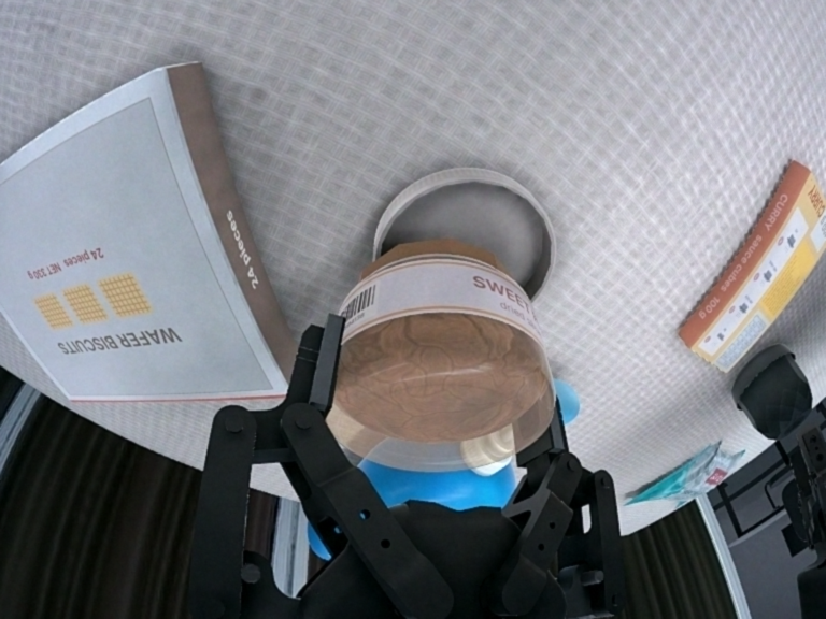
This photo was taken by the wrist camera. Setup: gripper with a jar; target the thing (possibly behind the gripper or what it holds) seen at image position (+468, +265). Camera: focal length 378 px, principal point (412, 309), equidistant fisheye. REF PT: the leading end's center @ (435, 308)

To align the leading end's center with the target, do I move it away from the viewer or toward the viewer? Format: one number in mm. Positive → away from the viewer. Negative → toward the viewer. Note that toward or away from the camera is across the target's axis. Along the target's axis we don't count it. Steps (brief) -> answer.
Leading end at (435, 308), target at (468, 265)
Gap along the axis ≈ 5.6 mm
Pushed straight in, it lands at (434, 301)
Its miss has a component of 27.5 px away from the viewer
Scale that way ≈ 1.8 px/mm
Offset = 27.5 / 1.8 = 15.3 mm
Answer: -15.3

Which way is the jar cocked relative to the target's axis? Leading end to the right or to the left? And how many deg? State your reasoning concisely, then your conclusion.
Leading end at (435, 308)
50 mm back along its center line: (439, 403)
If it were straight, that would be at (447, 395)
The difference has a component of 9.9 px to the left
At about 2.77 px/mm, that's 9.9 / 2.77 = 3.6 mm
Its rear end leans asin(3.6 / 50) = 4° that way, so its leading end points to the right
Answer: Right, 4°

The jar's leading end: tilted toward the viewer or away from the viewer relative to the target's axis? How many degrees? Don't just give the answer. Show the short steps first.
Leading end at (435, 308)
50 mm back along its center line: (439, 403)
If it were straight, that would be at (447, 395)
The difference has a component of 6.6 px away from the viewer
At about 1.68 px/mm, that's 6.6 / 1.68 = 3.9 mm
Its rear end leans asin(3.9 / 50) = 4° that way, so its leading end points toward the viewer
Answer: Toward, 4°

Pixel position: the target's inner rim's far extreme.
(479, 329)

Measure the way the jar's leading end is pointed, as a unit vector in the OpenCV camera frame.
[0.01, -0.69, 0.72]

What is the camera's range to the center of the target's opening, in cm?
16.6 cm
